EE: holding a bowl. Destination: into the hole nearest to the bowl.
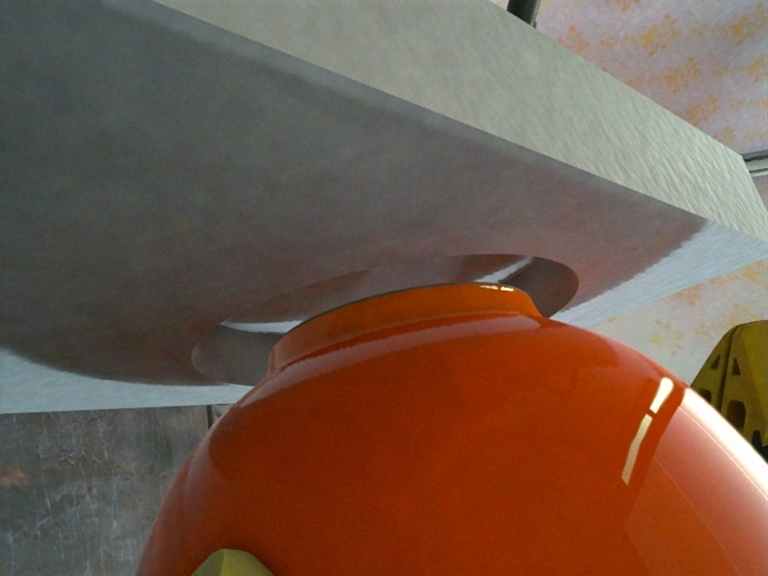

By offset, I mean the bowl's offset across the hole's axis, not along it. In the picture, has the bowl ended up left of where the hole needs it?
No

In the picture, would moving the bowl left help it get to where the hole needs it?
Yes

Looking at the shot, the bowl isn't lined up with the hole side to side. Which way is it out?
Right

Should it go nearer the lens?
No
